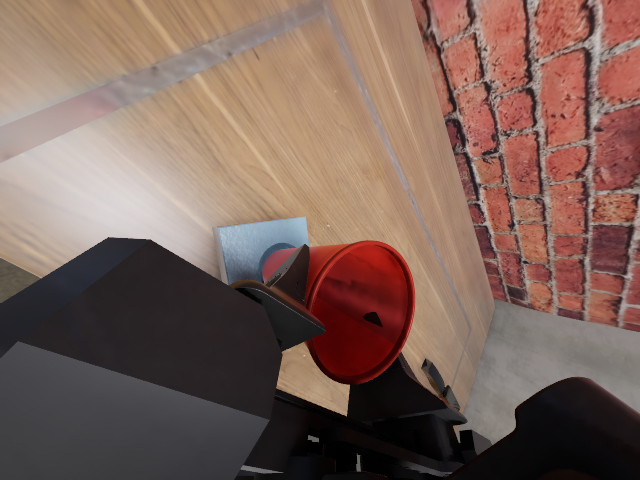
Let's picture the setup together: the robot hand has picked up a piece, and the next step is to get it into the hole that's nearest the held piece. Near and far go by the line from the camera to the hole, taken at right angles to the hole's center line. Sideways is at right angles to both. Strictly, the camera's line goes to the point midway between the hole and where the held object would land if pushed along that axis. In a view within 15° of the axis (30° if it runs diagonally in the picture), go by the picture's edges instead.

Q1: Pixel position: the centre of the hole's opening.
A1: (282, 266)
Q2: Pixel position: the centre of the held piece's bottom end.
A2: (284, 271)
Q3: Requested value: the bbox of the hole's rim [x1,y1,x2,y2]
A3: [258, 242, 302, 290]
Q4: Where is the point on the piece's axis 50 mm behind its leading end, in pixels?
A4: (303, 279)
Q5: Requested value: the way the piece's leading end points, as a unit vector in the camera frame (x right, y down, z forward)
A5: [-0.49, -0.01, 0.87]
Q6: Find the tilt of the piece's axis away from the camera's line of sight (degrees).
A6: 21 deg
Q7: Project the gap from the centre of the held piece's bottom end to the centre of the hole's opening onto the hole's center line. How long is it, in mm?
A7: Hard to tell from this far: roughly 0 to 18 mm. A closer look would help.
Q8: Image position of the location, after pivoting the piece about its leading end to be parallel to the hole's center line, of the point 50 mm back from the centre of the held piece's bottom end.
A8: (308, 281)
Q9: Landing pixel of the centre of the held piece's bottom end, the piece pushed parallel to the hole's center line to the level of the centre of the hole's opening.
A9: (281, 269)
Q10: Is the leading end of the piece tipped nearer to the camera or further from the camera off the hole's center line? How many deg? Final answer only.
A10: Further, 7 deg
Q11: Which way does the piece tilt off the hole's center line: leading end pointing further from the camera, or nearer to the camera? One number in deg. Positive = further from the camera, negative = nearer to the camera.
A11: 7
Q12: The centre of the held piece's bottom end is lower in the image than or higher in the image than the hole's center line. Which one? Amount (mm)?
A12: Lower, 3.6 mm
